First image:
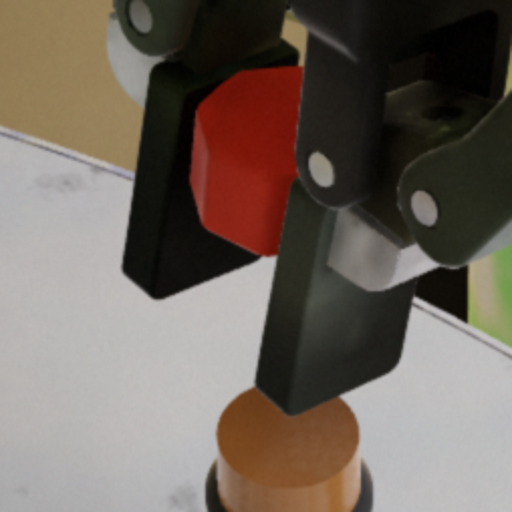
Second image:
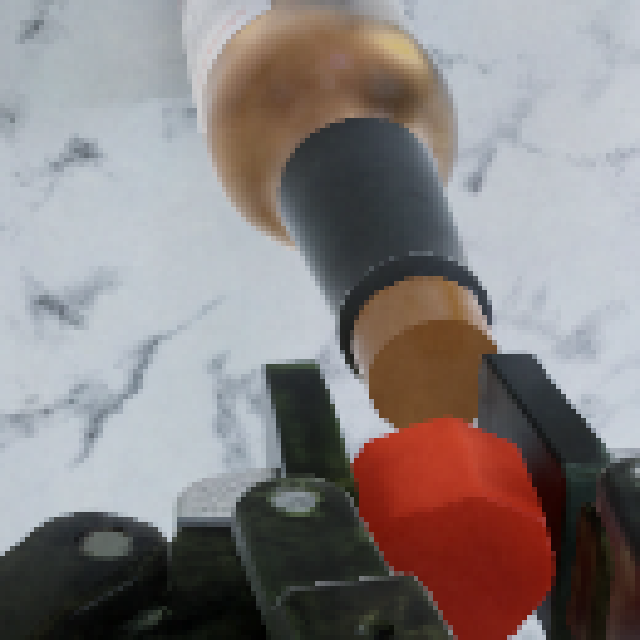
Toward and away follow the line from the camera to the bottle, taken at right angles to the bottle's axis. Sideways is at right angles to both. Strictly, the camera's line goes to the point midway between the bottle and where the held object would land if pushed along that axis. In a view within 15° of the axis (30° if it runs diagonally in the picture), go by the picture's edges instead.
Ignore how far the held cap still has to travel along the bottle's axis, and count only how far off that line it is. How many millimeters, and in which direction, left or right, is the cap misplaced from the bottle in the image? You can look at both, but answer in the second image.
6 mm, left
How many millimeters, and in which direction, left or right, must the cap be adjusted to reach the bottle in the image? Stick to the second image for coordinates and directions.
6 mm, right
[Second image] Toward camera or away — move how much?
10 mm away from the camera.
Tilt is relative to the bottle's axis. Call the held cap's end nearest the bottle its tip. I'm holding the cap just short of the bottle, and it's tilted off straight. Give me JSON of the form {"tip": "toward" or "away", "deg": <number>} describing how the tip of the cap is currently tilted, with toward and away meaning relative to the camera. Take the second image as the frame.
{"tip": "away", "deg": 4}
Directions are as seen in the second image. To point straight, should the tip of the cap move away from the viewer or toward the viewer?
toward
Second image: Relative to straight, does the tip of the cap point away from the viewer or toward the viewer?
away
